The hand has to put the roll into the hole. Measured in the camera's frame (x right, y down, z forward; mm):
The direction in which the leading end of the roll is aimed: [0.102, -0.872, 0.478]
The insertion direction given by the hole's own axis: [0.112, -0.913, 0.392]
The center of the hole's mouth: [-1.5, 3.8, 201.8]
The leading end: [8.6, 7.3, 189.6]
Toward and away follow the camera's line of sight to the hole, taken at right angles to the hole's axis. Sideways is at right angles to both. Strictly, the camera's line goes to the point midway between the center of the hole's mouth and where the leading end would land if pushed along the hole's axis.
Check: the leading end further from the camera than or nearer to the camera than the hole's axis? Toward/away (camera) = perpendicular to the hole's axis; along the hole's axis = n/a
Nearer

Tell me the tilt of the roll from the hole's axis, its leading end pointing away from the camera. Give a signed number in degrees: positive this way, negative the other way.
5

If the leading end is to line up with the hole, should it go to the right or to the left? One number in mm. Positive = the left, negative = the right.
10.7
